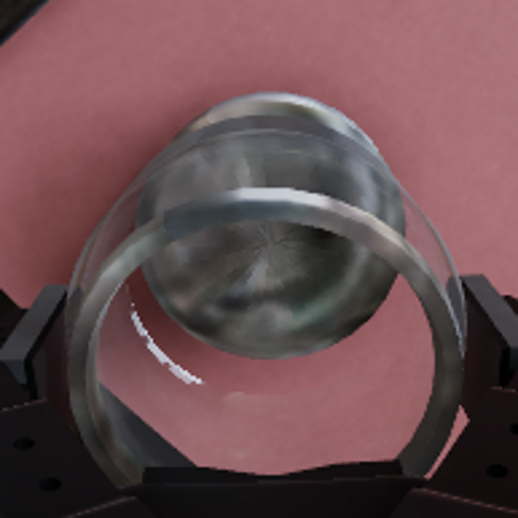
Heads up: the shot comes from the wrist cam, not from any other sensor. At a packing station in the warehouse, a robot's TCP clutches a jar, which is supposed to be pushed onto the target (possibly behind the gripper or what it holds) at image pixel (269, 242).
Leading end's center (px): (265,270)
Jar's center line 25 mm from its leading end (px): (265,309)
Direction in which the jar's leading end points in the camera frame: [-0.02, -0.16, 0.99]
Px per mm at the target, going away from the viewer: 3.8
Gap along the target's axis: 7.3 mm
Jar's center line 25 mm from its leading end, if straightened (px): (263,310)
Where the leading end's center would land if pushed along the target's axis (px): (266,260)
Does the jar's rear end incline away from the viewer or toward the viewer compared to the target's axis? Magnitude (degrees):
1° toward
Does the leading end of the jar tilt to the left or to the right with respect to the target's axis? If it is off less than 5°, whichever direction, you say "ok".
ok
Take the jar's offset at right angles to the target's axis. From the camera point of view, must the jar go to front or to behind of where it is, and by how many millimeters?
To front, 4.8 mm
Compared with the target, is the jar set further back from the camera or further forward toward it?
Further back
